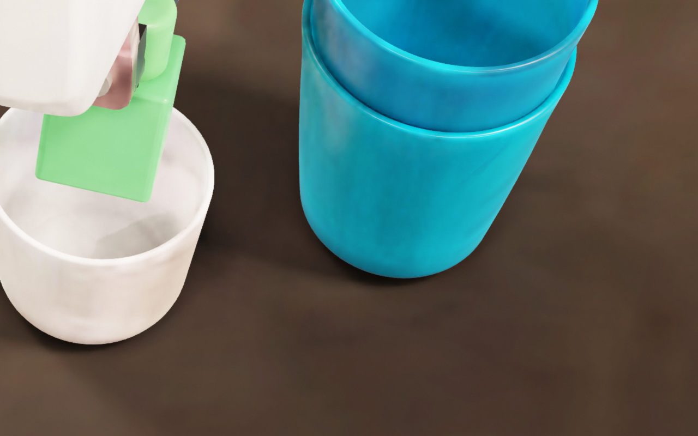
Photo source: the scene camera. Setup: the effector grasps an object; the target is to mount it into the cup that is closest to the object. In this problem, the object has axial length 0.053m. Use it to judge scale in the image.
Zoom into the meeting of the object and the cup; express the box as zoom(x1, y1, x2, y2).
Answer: zoom(0, 10, 360, 370)
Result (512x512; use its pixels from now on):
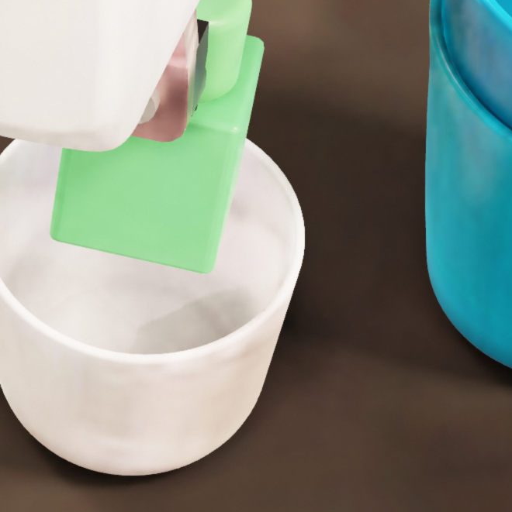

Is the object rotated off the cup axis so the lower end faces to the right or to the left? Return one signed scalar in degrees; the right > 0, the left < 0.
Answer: -5

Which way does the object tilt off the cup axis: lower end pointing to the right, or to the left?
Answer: left

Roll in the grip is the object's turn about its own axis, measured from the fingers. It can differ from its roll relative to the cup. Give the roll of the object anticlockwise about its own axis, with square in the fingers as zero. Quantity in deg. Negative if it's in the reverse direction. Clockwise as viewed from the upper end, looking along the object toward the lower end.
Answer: 6

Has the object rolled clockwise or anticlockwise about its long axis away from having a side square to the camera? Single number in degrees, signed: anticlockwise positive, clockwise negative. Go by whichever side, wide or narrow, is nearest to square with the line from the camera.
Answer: -4

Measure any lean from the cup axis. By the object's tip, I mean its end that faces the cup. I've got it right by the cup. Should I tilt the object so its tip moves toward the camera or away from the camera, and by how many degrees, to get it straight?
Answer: Tip away from the camera, 15°

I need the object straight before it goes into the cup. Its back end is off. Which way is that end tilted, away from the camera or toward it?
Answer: Away from the camera.

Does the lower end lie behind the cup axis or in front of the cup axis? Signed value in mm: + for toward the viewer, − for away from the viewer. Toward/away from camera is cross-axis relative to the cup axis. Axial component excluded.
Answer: 0.2
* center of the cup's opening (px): (141, 226)
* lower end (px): (144, 211)
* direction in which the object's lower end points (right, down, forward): [-0.21, 0.76, 0.61]
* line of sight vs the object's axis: 52°
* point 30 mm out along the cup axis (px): (148, 129)
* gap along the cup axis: 5.2 mm
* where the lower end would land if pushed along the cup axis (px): (142, 227)
